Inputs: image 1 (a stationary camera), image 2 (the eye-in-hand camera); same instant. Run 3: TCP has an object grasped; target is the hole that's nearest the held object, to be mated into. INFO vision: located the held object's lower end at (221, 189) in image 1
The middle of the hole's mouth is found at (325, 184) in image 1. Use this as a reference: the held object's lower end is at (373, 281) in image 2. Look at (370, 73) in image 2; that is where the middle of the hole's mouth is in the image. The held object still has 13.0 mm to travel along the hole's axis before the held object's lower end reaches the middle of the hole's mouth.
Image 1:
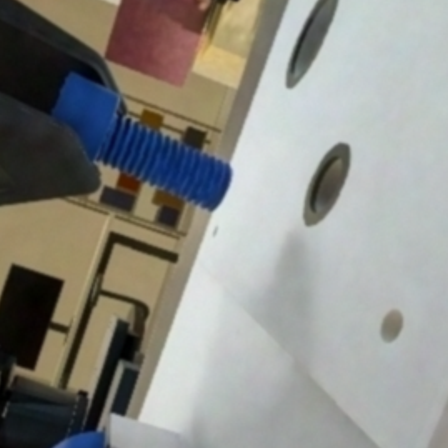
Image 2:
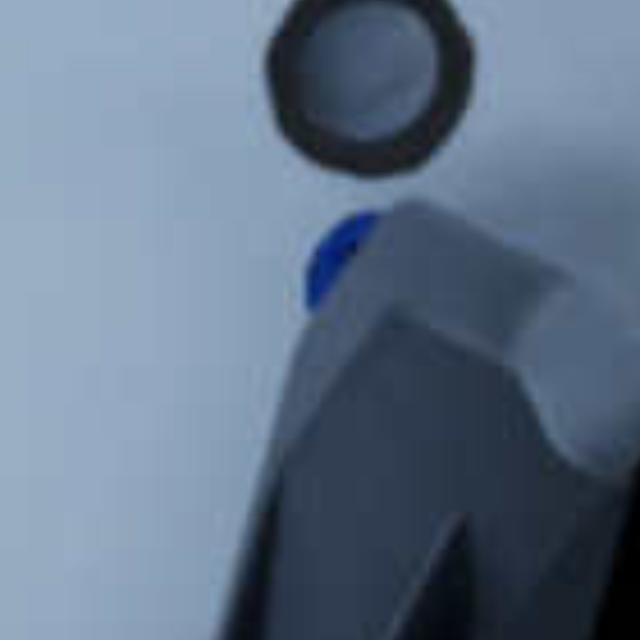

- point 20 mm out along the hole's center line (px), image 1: (198, 138)
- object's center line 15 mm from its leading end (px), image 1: (135, 150)
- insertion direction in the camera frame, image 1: [0.94, 0.32, 0.11]
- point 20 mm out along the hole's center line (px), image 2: (452, 165)
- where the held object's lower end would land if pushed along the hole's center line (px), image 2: (326, 214)
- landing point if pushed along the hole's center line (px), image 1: (295, 215)

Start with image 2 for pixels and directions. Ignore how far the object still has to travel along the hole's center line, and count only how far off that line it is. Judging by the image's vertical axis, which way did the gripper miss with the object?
Down

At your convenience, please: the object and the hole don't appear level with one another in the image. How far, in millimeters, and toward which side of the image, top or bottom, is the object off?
Toward the bottom, 8.5 mm

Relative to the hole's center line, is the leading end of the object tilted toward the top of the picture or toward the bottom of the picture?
down

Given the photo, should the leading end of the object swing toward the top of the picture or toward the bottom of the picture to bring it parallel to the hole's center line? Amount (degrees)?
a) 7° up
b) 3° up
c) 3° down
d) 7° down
a

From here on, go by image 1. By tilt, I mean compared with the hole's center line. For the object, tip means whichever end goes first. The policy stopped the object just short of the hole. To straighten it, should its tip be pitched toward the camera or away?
Its tip should be pitched toward the camera.

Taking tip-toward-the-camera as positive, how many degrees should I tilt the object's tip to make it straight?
6 degrees

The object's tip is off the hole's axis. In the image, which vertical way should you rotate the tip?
Up
